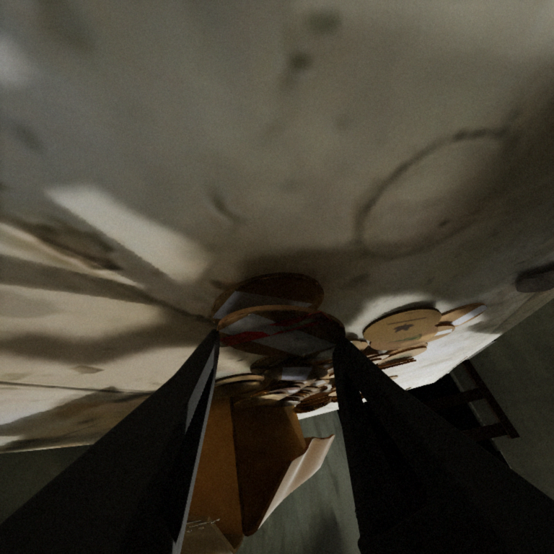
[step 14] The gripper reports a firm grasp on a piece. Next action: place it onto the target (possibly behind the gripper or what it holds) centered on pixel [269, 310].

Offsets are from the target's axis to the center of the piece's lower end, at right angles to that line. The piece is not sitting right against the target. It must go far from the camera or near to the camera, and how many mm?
Far from the camera, by 3.9 mm.

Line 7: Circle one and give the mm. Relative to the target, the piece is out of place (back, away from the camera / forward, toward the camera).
Forward, toward the camera, 3.9 mm

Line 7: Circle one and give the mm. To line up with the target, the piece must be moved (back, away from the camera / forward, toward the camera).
Back, away from the camera, 3.9 mm

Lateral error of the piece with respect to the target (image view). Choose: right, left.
Right

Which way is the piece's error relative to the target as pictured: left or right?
Right

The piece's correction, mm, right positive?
-2.6 mm

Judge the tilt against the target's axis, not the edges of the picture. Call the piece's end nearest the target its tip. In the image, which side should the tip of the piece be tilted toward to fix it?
Left
